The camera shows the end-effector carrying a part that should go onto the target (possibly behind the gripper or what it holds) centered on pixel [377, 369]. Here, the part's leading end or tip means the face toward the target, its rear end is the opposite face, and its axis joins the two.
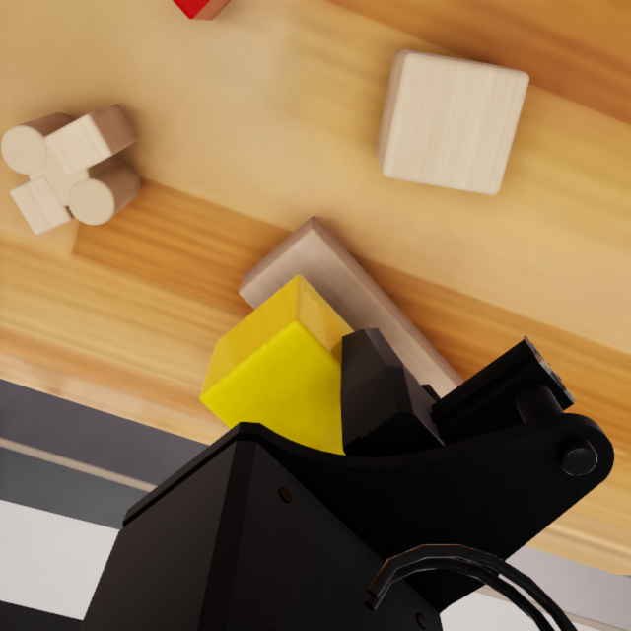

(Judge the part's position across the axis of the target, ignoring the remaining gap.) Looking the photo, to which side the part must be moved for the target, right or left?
Right

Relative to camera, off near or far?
Near

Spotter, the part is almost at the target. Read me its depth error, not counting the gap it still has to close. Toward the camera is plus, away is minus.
+4 mm
